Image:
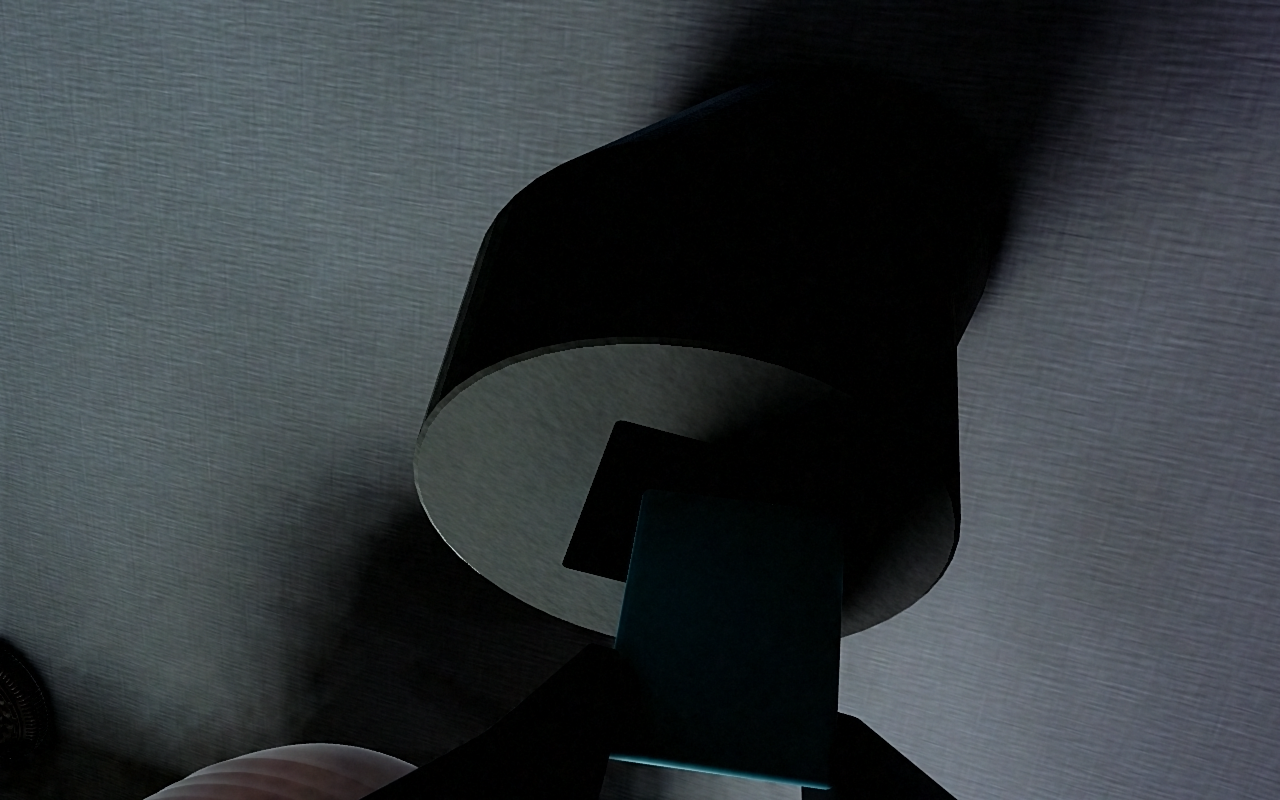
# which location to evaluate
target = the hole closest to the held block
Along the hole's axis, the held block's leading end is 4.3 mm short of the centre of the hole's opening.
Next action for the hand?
Tilt the held block's tail end 3° further from the camera, pivoting on its leading end. Twist it 13° clockwise, as seen from its tail end. Move the held block 9 mm to the left and 7 mm nearer to the camera. Then slide it straight in.
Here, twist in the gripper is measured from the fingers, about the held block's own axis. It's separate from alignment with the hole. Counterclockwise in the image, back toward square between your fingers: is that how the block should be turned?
No
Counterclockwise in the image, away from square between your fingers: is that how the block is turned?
Yes
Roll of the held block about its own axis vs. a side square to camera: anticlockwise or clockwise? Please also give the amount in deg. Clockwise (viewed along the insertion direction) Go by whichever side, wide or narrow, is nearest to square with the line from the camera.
0°
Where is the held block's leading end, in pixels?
(734, 579)
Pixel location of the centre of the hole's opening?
(679, 523)
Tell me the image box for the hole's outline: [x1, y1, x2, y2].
[561, 418, 819, 609]
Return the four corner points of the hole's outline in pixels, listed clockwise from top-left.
(616, 418), (819, 472), (731, 609), (561, 566)
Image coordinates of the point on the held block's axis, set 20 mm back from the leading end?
(721, 696)
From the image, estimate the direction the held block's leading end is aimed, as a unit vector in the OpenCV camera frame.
[0.15, -0.73, 0.67]
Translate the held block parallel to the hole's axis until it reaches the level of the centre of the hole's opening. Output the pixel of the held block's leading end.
(737, 555)
